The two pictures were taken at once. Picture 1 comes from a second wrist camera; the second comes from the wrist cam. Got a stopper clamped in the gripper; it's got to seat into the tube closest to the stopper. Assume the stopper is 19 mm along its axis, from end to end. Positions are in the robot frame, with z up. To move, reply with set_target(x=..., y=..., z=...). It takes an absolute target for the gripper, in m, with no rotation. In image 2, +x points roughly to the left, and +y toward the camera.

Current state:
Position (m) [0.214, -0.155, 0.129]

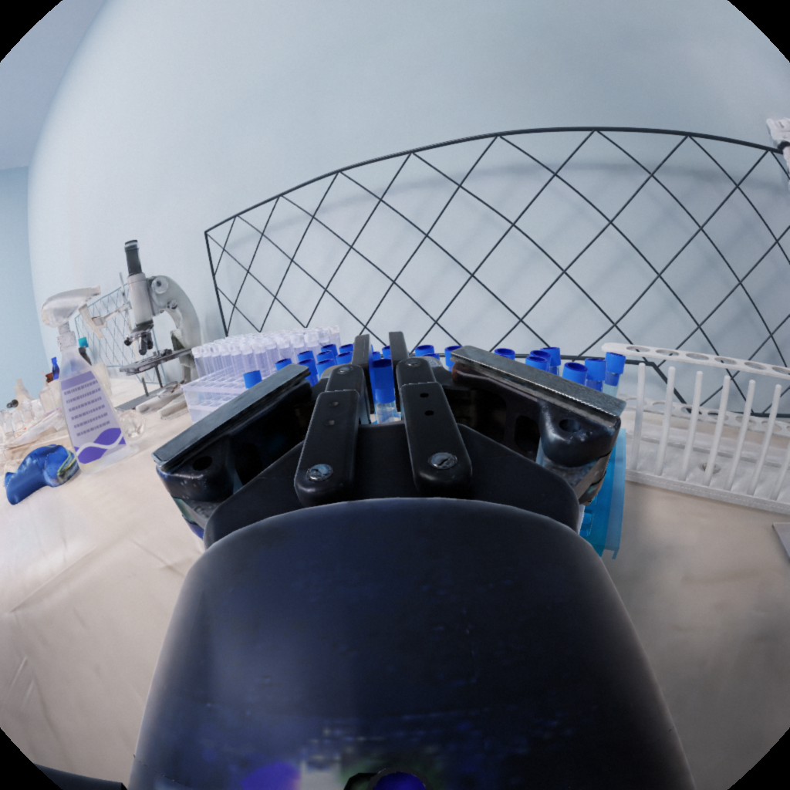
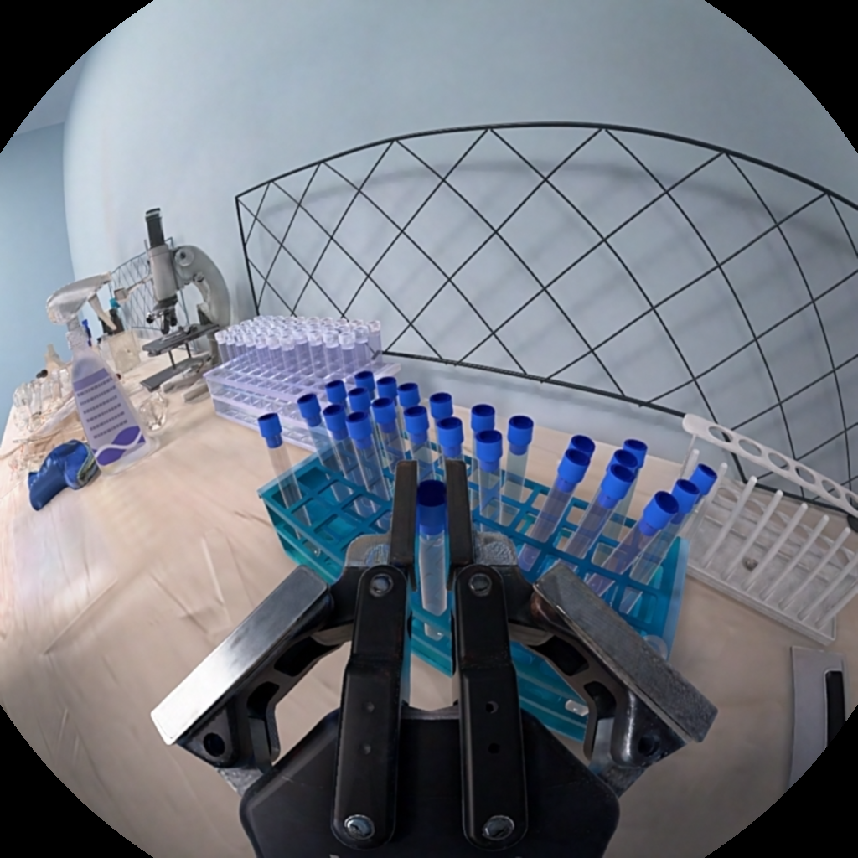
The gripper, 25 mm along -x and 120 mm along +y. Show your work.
Now at [0.214, -0.155, 0.129]
Move by [-0.025, 0.120, 0.000]
x: 0.214 - 0.025 = 0.189
y: -0.155 + 0.120 = -0.035
z: 0.129 + 0.000 = 0.129
So: set_target(x=0.189, y=-0.035, z=0.129)
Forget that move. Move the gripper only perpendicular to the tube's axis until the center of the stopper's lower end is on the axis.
set_target(x=0.214, y=-0.155, z=0.129)
